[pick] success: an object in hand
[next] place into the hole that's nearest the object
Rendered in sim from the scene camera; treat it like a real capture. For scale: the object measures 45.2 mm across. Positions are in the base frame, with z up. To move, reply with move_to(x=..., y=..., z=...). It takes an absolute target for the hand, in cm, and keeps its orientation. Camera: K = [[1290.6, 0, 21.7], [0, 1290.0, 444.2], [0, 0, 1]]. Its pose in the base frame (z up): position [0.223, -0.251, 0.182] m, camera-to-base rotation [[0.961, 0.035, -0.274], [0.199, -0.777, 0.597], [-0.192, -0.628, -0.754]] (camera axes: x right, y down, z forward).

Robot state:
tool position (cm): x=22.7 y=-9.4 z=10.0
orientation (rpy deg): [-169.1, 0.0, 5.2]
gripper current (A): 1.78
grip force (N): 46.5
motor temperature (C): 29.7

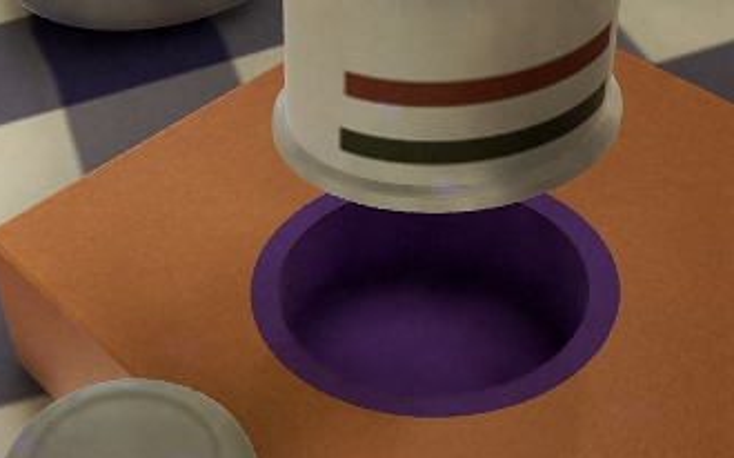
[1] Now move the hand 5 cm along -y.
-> move_to(x=22.7, y=-14.4, z=10.0)
